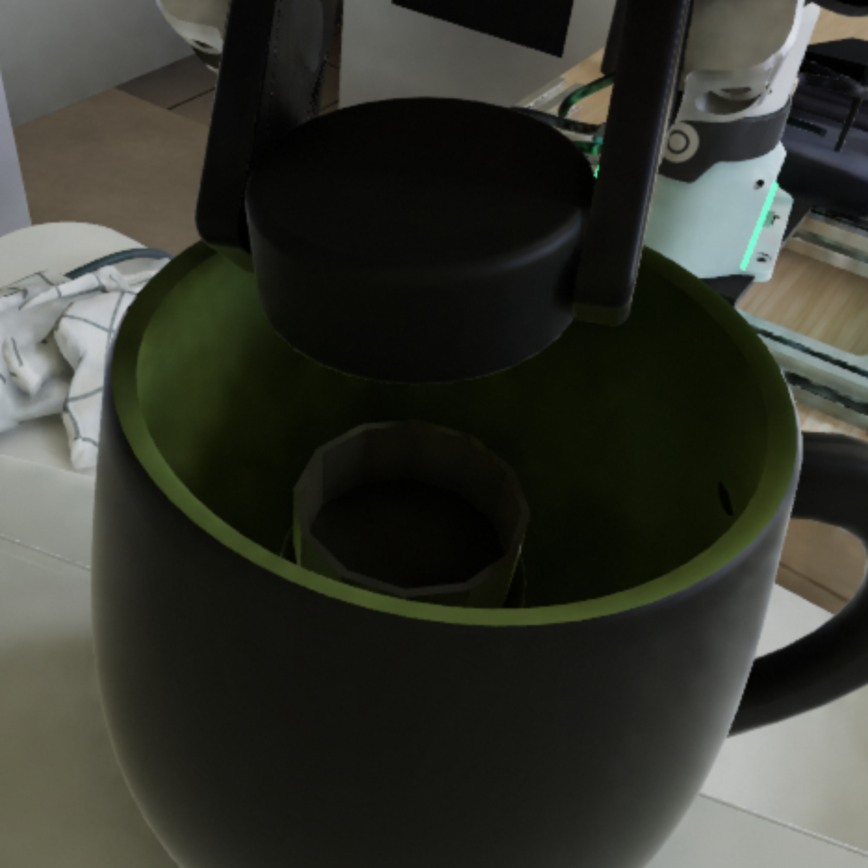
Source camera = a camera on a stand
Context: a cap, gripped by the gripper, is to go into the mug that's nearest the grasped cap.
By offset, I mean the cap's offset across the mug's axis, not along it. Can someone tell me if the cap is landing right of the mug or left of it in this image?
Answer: It's landing left of it.
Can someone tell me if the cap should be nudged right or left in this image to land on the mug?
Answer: It should be nudged right.
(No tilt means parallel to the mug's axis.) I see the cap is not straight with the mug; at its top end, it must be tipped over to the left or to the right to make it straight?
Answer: It must be tipped to the right.
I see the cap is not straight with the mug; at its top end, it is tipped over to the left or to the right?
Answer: It is tipped to the left.
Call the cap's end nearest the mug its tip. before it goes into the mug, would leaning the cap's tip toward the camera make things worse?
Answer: no
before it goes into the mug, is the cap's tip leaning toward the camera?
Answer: no
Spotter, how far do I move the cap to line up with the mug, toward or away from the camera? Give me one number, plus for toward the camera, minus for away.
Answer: +7.8 mm
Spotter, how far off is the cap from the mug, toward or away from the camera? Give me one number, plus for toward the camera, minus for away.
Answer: -7.8 mm
